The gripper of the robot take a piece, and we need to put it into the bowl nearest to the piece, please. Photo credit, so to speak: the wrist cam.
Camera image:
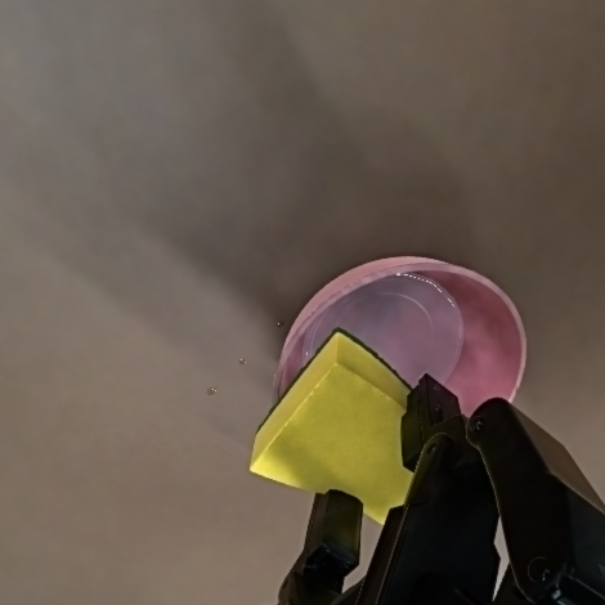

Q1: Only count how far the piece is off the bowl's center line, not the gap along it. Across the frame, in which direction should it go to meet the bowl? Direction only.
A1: right
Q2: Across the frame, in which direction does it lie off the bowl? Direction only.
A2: left
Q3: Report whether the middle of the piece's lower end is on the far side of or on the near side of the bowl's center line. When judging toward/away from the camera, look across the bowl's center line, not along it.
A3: far side
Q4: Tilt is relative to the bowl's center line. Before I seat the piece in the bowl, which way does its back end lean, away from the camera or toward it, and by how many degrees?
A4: Toward the camera, by 5 degrees.
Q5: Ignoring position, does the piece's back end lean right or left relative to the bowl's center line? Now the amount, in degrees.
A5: 8° left
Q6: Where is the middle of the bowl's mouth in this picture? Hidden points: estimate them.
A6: (406, 394)
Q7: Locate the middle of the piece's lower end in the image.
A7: (378, 427)
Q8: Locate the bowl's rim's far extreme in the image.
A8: (433, 467)
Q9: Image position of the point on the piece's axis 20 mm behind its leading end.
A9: (382, 454)
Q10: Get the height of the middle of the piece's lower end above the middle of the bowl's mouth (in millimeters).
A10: 11.0
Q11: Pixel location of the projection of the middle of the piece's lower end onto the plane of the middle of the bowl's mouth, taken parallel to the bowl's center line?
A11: (373, 413)
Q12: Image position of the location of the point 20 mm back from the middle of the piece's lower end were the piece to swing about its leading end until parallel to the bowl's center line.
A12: (388, 454)
